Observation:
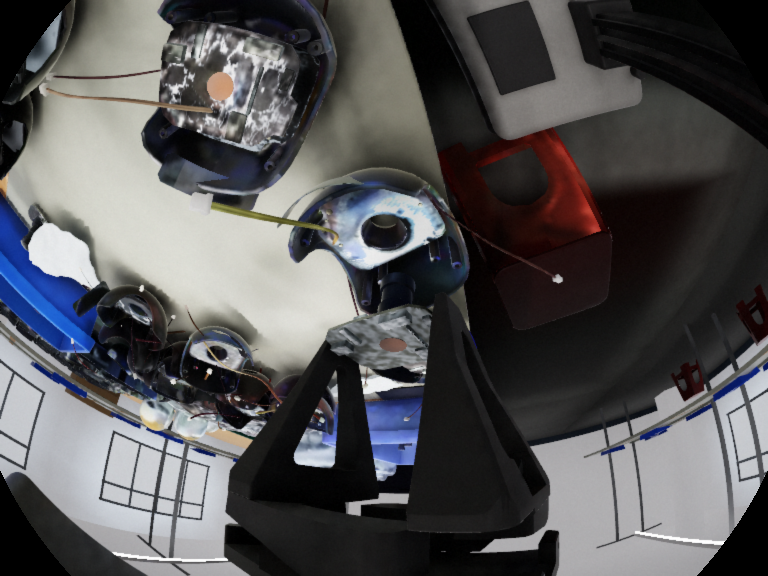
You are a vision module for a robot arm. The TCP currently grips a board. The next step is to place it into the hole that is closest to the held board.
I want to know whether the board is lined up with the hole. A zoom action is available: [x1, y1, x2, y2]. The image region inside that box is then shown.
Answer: [280, 160, 520, 400]
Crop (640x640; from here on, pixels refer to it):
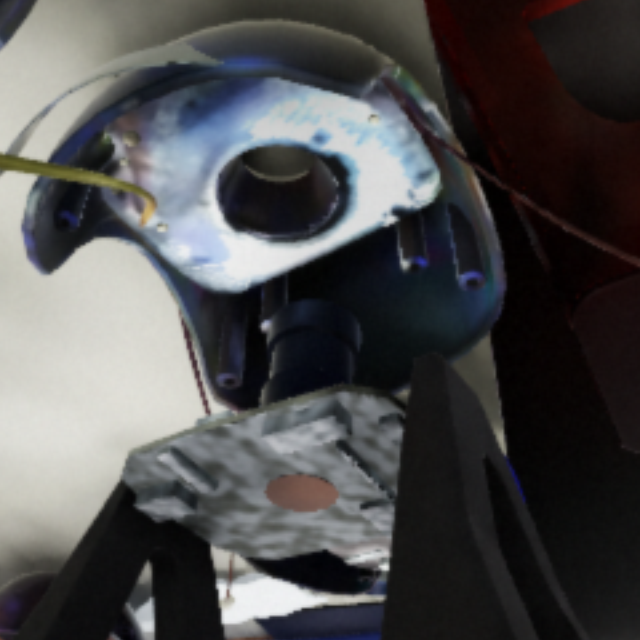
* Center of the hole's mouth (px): (276,194)
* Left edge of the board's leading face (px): (269,325)
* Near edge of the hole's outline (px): (276,145)
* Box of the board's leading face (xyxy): [270, 297, 360, 358]
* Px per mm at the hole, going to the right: 5.2

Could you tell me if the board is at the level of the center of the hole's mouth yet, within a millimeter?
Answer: No
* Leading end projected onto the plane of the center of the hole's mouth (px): (315,225)
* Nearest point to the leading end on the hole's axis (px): (270,298)

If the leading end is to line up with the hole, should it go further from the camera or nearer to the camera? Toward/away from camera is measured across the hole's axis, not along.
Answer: Nearer

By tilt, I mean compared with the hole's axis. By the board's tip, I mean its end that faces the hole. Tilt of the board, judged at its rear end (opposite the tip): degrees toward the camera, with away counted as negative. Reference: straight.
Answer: 2°

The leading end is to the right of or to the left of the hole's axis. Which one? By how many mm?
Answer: 7.9 mm right

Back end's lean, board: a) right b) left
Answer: b
